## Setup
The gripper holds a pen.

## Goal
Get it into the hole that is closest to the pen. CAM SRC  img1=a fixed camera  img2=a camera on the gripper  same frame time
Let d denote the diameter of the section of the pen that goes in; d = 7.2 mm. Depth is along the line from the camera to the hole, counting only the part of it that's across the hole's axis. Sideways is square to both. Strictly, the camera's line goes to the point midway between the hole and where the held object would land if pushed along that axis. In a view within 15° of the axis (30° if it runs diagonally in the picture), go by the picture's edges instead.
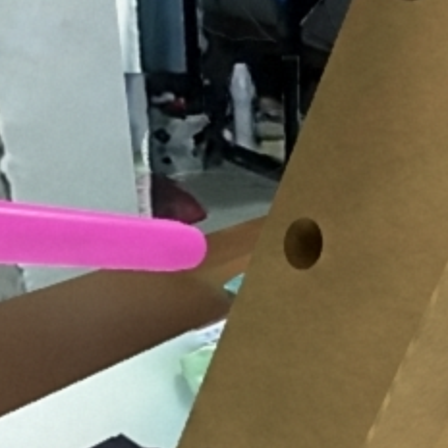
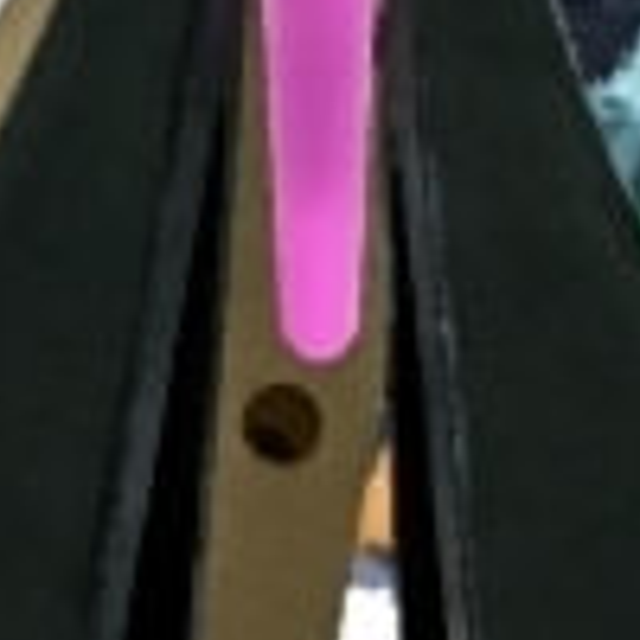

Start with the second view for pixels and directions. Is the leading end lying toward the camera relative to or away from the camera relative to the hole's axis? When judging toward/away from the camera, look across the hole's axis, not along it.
away
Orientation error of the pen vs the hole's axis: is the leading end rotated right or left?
right
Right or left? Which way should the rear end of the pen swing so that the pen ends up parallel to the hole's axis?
right
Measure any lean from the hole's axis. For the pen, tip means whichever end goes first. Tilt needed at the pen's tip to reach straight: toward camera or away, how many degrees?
Toward, 6°
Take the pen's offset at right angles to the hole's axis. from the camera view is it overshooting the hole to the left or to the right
to the left
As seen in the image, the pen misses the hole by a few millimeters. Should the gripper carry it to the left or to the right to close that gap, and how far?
To the right, 1.4 mm
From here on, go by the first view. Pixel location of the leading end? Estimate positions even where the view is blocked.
(189, 247)
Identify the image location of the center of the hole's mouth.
(302, 243)
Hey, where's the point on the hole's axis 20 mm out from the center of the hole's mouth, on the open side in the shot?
(212, 233)
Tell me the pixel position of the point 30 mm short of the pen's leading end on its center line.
(28, 234)
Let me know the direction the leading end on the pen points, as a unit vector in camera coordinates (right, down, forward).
[0.49, -0.01, 0.87]
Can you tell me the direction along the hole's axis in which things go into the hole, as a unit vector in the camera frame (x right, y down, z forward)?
[0.64, 0.02, 0.77]
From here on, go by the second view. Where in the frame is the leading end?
(319, 329)
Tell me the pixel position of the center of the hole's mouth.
(282, 423)
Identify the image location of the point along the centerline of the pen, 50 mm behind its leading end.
(319, 138)
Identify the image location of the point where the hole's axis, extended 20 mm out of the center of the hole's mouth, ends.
(315, 366)
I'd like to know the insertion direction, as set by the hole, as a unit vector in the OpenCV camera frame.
[-0.18, 0.43, 0.89]
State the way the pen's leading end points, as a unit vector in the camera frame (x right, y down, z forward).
[-0.01, 0.41, 0.91]
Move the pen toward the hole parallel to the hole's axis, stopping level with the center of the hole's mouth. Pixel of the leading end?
(279, 401)
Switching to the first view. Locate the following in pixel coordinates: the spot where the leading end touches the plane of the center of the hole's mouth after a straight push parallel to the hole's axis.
(300, 257)
